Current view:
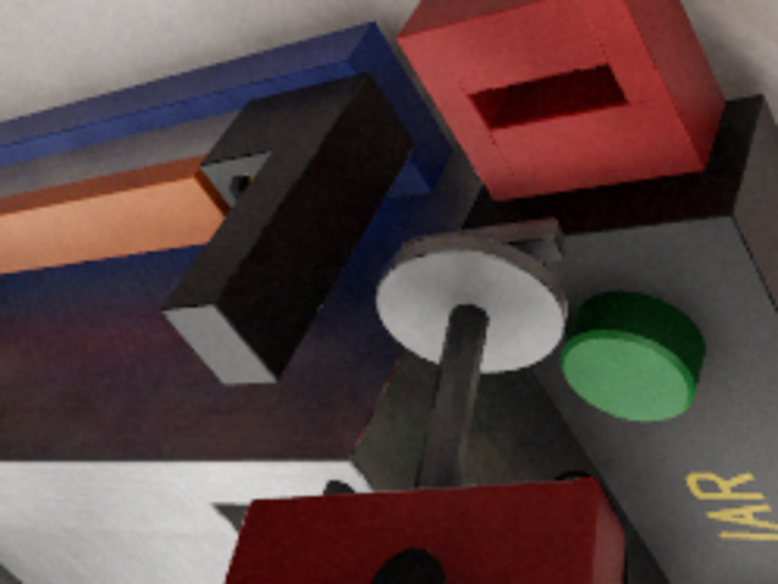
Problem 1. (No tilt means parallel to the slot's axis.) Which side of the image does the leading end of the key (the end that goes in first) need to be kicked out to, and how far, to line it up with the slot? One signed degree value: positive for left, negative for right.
-11°

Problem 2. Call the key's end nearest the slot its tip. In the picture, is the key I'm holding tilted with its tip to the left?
Yes

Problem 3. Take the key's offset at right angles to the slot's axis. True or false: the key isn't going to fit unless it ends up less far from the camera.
False

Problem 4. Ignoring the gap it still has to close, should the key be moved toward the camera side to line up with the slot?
No

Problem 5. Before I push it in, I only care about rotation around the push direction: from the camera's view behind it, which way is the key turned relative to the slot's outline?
Clockwise

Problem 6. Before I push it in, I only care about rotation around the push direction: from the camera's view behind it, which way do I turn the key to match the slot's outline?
Counterclockwise

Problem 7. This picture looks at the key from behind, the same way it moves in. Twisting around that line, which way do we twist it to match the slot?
Counterclockwise.
